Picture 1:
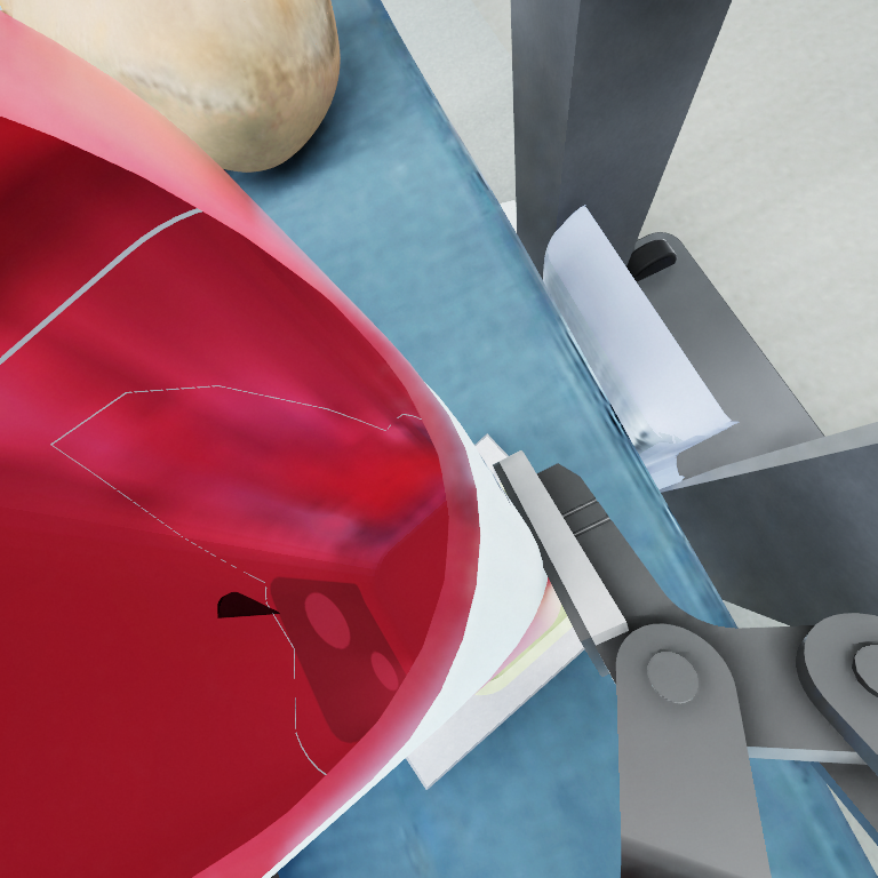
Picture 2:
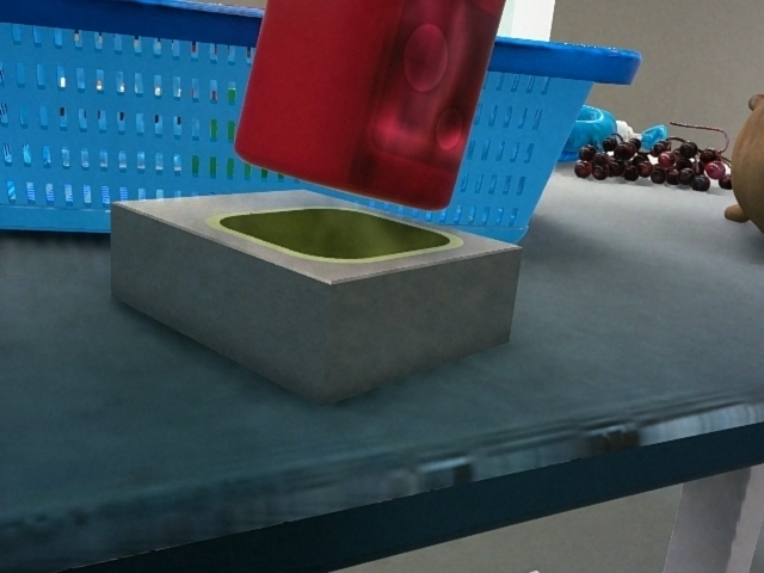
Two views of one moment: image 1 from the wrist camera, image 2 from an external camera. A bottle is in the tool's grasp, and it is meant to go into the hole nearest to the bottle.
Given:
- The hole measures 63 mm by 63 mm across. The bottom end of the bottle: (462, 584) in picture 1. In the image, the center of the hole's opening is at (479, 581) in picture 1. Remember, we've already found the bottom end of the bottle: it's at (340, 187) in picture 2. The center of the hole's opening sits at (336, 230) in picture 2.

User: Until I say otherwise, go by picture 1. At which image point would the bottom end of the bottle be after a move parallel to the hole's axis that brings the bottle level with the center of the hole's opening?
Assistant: (467, 579)
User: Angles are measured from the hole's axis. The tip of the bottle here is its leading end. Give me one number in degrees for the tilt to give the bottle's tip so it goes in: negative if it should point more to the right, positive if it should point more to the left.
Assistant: +6°
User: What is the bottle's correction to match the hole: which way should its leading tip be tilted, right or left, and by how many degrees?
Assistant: Left, 6 degrees
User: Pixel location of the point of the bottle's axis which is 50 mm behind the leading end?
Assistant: (414, 576)
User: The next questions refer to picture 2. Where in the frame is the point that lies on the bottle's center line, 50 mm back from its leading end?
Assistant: (378, 36)
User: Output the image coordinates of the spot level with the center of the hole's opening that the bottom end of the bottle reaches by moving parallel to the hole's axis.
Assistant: (337, 227)
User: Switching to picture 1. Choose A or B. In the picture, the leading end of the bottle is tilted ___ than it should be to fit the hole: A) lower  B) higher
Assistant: A
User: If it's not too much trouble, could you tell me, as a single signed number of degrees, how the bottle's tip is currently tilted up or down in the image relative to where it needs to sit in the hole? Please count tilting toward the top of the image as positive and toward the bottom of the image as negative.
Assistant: -10°
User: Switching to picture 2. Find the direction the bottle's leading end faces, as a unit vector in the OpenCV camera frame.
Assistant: [-0.25, 0.96, 0.14]
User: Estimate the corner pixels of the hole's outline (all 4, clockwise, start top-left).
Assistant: (199, 218), (339, 206), (469, 241), (331, 264)
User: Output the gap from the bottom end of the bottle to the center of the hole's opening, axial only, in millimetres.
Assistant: 13 mm
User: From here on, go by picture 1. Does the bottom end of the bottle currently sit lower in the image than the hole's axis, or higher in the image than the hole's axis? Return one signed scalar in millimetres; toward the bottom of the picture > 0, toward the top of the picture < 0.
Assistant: -1
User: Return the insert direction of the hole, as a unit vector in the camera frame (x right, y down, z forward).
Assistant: [0.21, 0.21, 0.96]
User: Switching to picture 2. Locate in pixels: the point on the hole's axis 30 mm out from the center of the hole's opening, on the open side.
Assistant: (343, 138)
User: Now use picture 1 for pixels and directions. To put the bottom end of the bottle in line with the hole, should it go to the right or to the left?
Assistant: Right
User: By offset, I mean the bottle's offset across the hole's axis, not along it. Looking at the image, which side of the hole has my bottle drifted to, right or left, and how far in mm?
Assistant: Left, 5 mm
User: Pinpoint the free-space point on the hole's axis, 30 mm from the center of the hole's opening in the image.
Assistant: (469, 593)
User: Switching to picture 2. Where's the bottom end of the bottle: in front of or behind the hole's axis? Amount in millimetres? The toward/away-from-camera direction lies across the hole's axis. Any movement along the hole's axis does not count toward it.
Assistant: Behind, 5 mm
